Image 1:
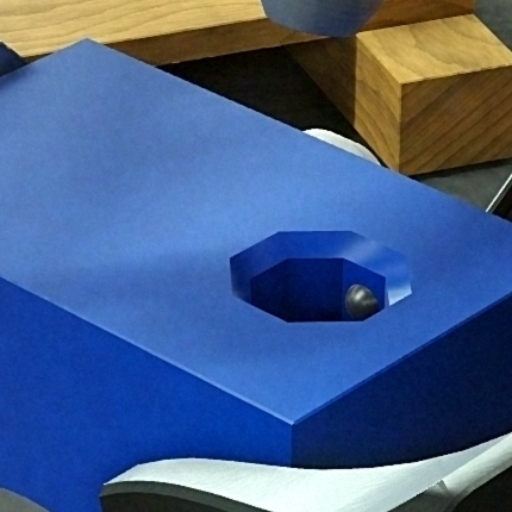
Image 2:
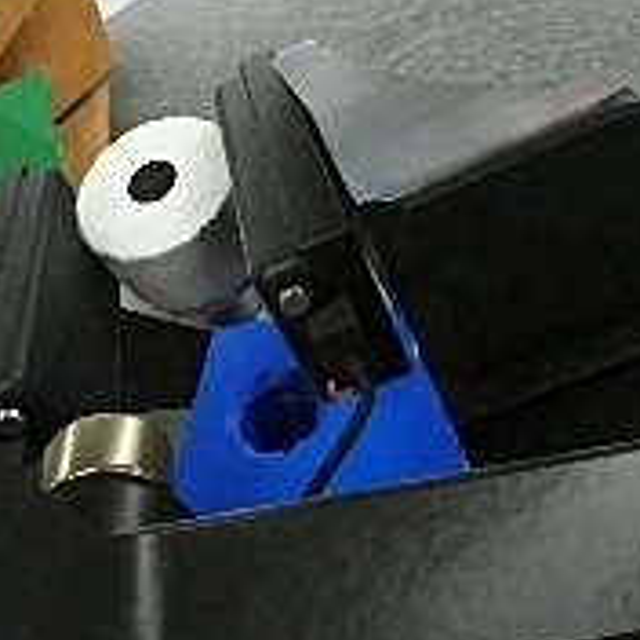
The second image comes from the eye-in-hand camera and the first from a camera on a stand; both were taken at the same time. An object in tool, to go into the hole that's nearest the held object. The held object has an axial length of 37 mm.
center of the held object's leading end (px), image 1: (311, 24)
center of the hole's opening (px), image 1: (320, 276)
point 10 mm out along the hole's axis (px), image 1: (321, 205)
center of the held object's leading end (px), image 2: (237, 300)
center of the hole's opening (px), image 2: (274, 410)
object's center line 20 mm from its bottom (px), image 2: (196, 242)
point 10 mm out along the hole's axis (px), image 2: (260, 380)
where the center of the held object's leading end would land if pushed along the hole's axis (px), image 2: (286, 412)
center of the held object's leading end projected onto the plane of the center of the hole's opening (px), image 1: (307, 267)

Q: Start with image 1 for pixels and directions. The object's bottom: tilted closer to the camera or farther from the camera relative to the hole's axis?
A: closer

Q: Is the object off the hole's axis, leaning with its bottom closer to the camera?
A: yes

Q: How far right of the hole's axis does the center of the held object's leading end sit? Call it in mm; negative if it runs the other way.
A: -1.6

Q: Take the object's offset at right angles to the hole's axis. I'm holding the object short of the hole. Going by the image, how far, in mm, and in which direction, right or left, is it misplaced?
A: 1.6 mm, left

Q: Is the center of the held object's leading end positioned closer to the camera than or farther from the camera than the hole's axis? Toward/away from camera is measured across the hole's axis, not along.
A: farther

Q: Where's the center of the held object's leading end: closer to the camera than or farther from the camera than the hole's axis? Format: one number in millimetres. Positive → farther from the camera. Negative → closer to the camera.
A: +2.1
